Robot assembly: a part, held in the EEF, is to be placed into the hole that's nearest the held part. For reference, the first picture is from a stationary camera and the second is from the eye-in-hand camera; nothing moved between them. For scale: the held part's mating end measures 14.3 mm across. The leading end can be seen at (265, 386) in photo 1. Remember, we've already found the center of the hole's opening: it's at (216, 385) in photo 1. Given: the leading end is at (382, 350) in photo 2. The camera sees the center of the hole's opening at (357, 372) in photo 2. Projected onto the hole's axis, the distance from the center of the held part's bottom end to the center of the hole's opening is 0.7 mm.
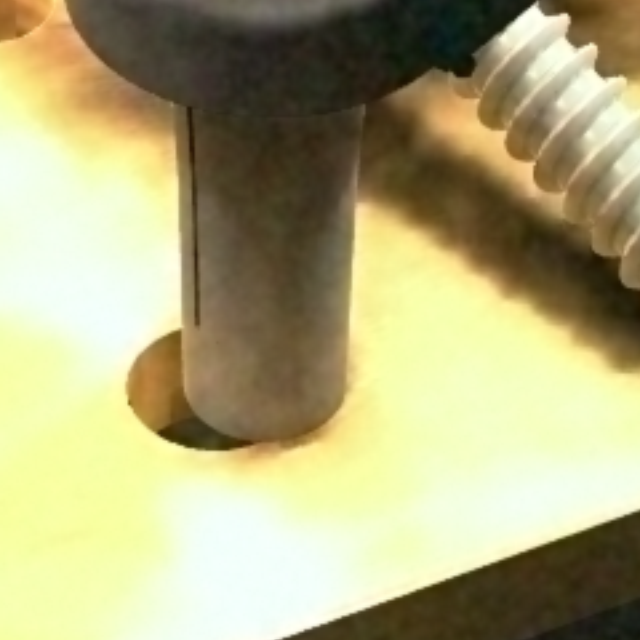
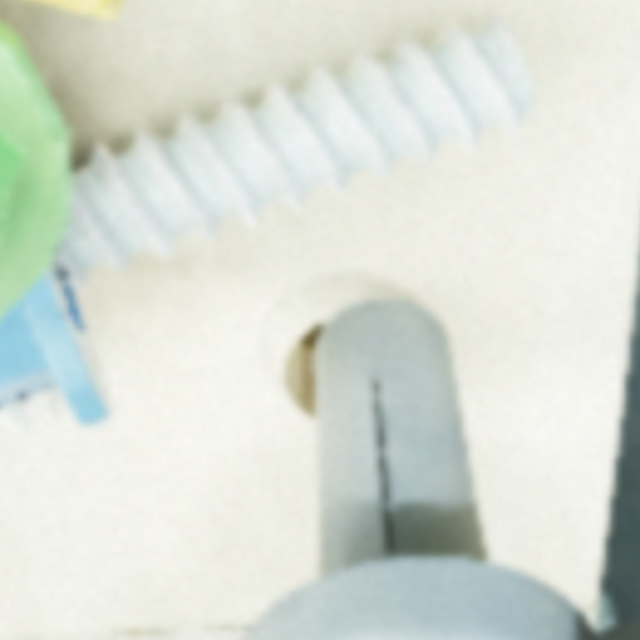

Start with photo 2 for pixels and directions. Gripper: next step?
Move the part 3 mm to the left and 3 mm further from the camera. Then push it straight in.
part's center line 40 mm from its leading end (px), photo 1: (269, 32)
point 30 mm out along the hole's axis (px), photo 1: (212, 128)
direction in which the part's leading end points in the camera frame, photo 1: [-0.01, 0.70, 0.72]
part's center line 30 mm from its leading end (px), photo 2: (402, 559)
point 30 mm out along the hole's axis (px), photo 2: (377, 584)
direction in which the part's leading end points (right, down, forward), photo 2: [-0.07, -0.74, 0.67]
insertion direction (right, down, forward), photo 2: [-0.08, -0.75, 0.66]
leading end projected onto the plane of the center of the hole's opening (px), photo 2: (381, 346)
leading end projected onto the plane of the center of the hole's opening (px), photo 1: (265, 391)

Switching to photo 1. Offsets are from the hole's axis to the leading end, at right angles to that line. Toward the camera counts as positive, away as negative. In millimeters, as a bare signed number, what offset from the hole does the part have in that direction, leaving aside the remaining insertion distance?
1

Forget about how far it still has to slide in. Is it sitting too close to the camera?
Yes
